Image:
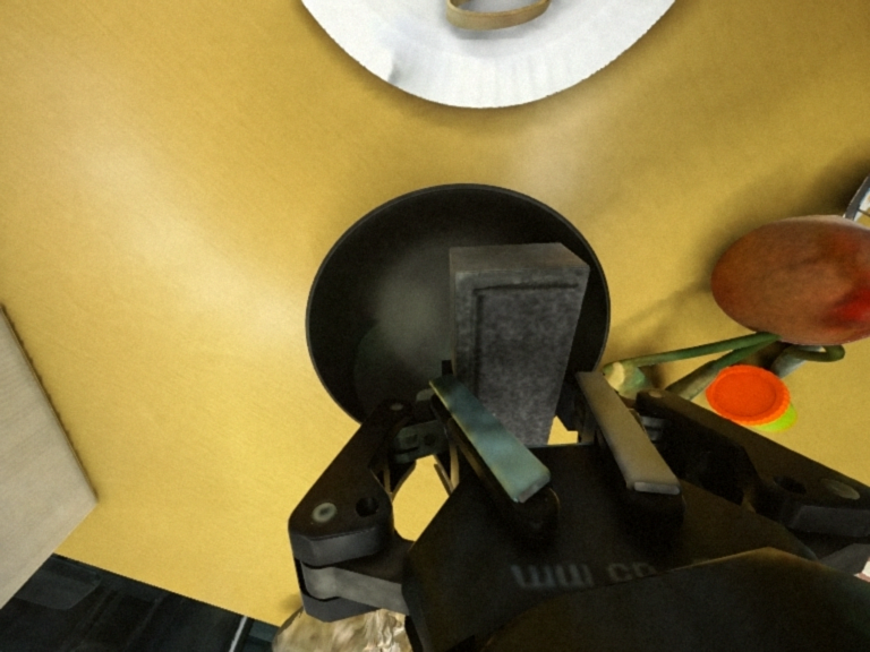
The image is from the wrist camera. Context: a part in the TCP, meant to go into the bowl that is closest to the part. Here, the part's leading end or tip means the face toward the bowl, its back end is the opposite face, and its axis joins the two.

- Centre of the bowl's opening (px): (457,348)
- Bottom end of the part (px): (495,356)
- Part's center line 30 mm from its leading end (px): (507,395)
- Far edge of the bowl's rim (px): (483,445)
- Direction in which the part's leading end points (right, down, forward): [-0.03, -0.52, 0.85]
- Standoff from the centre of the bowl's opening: 7 mm
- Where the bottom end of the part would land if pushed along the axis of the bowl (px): (493,350)
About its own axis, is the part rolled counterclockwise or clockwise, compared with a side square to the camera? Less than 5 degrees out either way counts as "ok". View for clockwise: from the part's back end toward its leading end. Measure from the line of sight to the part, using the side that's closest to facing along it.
Clockwise
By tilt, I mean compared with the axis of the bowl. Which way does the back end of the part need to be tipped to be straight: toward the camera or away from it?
The back end needs to be tipped toward the camera.
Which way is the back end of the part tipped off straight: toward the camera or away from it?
The back end is tipped away from the camera.
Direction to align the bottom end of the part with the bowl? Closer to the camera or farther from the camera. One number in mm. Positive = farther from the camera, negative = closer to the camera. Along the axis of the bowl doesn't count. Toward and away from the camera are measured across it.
-7
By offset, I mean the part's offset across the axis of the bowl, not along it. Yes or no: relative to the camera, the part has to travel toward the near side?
Yes
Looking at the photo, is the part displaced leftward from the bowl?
No
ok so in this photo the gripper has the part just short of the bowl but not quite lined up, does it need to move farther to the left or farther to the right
farther to the left
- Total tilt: 4 degrees
